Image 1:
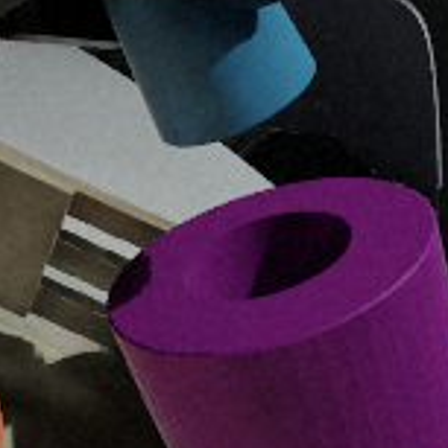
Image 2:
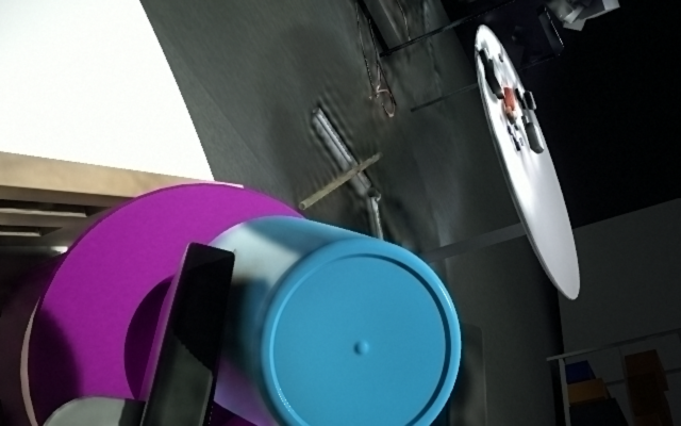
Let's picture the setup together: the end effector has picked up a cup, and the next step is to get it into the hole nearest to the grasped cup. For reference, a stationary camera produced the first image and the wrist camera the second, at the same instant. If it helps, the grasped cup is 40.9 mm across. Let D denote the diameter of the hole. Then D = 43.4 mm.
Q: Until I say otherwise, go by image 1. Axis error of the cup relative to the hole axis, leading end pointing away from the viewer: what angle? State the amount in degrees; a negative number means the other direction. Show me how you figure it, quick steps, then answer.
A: If it were straight, the cup would be seen about 76° from end-on
It's seen about 69° from end-on
Its rear end leans 76 - 69 = 7° toward the viewer, so its leading end points away from the viewer
Answer: 7
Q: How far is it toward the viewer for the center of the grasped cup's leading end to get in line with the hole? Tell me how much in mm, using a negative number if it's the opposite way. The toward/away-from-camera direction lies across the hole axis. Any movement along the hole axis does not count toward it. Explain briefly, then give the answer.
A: Image 1: leading end at (237, 98), hole at (266, 252)
Image 2: leading end at (278, 317), hole at (215, 352)
Let g be the gap along the axis, d the offset away from image 1's camera, and s the offset to the right in image 1
s ≈ 4.6 mm
In image 1 it looks 36.9 mm out along the axis: 0.9 g + 0.44 d - 0.01 s = 36.9
In image 2 it looks -4.8 mm across the axis (down is positive): -0.98 d - 0.21 s = -4.8
Solving: g = 39.1 mm, d = 3.9 mm
Answer: 3.9
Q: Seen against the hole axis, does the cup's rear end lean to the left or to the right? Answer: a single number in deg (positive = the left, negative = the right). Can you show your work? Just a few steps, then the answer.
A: Leading end at (237, 98)
20 mm back along its center line: (200, 26)
If it were straight, that would be at (212, 19)
The difference has a component of 13.8 px to the left
At about 4.32 px/mm, that's 13.8 / 4.32 = 3.2 mm
Its rear end leans asin(3.2 / 20) = 9° that way, so its leading end points to the right
Answer: 9
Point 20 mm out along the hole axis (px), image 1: (243, 181)
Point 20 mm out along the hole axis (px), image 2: (238, 348)
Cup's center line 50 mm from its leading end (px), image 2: (355, 345)
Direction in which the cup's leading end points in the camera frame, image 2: [-0.29, 0.05, 0.96]
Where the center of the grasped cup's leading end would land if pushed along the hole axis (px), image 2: (226, 330)
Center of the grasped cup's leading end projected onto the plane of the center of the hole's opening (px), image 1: (282, 240)
